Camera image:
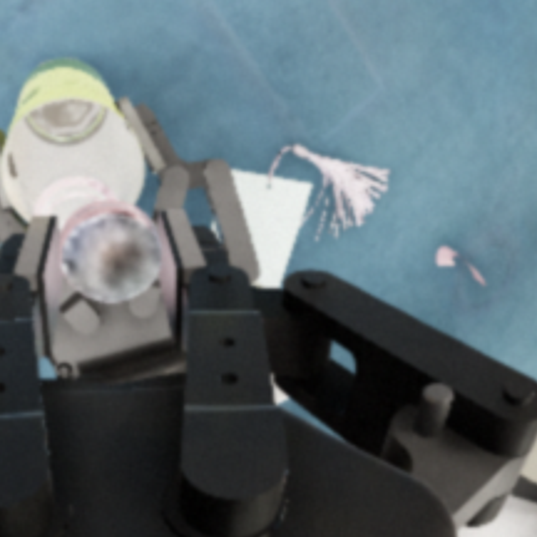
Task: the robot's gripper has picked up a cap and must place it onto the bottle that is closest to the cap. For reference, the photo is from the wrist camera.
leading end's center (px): (109, 246)
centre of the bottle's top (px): (79, 227)
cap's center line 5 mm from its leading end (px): (109, 254)
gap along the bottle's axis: 0.030 m
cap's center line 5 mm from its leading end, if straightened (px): (109, 253)
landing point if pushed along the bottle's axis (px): (106, 209)

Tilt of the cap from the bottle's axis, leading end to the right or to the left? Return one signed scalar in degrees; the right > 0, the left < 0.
+1

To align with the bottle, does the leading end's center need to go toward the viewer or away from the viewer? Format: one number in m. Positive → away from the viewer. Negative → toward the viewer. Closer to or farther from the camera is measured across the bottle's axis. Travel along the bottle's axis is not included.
+0.006

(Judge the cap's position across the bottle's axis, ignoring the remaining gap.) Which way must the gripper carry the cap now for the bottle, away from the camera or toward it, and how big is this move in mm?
Away from the camera, 6 mm.
